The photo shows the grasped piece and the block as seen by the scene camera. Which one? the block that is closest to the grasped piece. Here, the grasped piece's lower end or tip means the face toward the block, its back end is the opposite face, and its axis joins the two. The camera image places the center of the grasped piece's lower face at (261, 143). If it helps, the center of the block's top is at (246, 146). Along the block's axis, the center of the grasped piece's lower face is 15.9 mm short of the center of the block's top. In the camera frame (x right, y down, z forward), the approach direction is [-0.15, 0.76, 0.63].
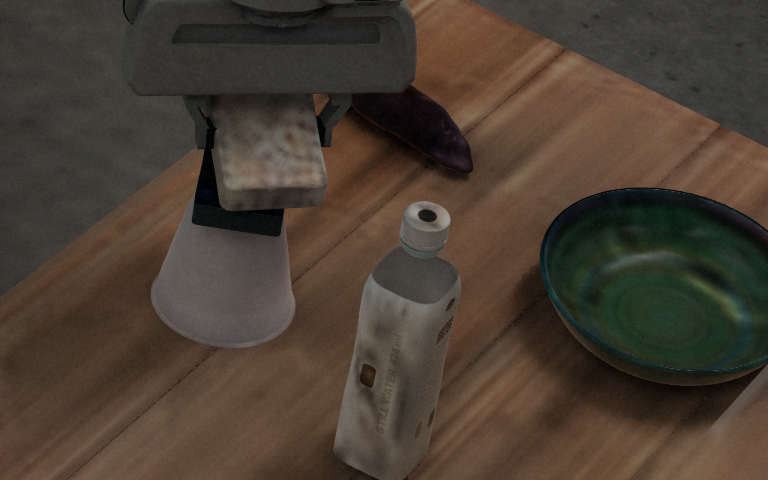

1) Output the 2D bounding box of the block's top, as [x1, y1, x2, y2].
[194, 87, 295, 207]
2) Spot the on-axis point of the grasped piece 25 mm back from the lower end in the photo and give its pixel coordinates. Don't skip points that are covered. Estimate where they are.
(266, 121)
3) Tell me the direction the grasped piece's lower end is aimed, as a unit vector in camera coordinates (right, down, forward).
[-0.17, 0.59, 0.79]
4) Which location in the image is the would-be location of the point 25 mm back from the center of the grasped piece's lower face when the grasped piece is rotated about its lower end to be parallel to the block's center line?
(265, 115)
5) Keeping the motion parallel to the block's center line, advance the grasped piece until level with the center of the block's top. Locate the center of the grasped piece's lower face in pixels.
(258, 161)
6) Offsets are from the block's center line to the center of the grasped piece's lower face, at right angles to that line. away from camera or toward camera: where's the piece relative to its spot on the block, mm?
toward camera, 15.0 mm
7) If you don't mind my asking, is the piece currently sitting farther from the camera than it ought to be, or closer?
closer
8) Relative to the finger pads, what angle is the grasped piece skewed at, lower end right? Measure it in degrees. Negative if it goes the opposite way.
0
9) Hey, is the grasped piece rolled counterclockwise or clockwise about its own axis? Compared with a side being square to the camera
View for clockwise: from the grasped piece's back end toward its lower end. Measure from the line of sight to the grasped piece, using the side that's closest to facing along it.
counterclockwise
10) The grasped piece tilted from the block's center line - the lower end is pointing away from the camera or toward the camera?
away
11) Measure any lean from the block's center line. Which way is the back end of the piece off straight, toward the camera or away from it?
Toward the camera, by 14°.
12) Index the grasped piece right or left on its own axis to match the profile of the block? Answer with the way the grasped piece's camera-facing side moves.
left
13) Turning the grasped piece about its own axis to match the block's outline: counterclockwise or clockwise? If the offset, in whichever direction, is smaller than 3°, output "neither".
clockwise
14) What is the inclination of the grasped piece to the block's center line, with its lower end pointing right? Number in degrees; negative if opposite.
-3
